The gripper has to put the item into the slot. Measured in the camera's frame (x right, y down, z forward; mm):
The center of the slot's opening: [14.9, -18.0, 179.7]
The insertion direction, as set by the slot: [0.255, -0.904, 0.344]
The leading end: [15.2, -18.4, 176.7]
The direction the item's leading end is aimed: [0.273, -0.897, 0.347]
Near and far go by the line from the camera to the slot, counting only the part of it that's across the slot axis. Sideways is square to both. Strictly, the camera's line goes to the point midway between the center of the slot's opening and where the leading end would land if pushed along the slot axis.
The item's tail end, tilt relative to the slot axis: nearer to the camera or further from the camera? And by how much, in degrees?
0°
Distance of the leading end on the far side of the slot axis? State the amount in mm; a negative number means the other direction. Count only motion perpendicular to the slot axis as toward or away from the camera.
-3.0
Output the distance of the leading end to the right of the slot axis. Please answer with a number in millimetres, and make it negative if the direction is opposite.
+0.4
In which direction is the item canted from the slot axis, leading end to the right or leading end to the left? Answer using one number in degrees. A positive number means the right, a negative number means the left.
+1
